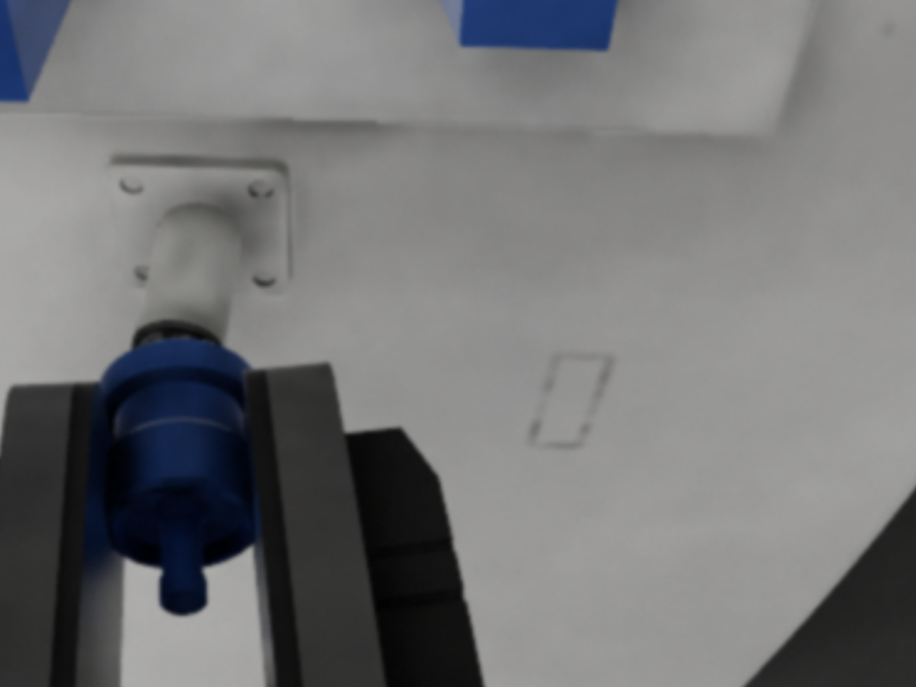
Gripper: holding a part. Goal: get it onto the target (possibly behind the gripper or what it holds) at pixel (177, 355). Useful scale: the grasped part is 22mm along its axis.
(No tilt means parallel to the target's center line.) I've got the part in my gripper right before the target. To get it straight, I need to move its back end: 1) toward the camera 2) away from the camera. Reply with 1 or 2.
2
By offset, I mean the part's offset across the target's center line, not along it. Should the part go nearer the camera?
Yes
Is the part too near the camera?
No
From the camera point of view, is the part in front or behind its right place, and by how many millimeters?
Behind, 2 mm
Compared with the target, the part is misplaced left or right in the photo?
Right
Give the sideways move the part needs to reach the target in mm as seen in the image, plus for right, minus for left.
-1 mm
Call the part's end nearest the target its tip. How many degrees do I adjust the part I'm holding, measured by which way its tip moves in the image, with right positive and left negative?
9°
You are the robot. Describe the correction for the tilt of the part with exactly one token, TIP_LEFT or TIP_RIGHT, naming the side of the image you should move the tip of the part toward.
TIP_RIGHT
